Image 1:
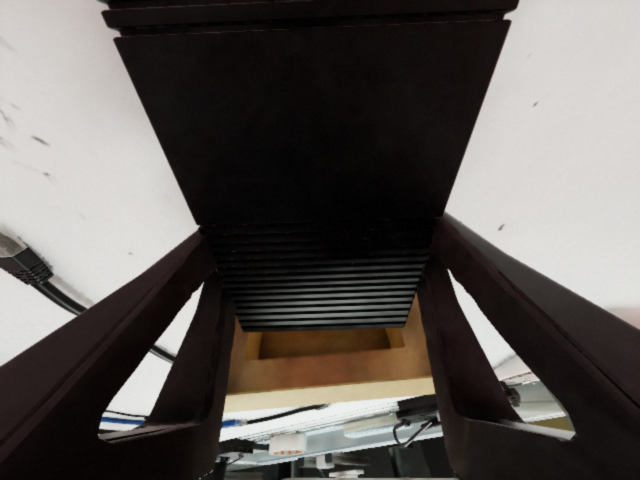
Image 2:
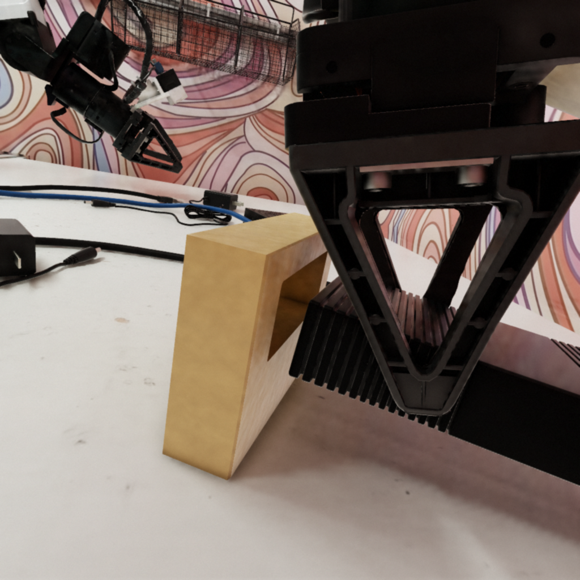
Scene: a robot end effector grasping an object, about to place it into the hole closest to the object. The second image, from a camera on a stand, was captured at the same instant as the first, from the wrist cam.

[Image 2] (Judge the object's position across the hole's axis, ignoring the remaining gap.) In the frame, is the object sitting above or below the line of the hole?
Below

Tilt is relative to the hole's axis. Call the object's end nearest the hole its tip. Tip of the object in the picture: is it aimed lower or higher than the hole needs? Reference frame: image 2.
higher

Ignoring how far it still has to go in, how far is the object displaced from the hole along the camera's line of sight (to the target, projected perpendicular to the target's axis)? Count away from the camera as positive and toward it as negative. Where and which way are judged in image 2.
+1.0 mm
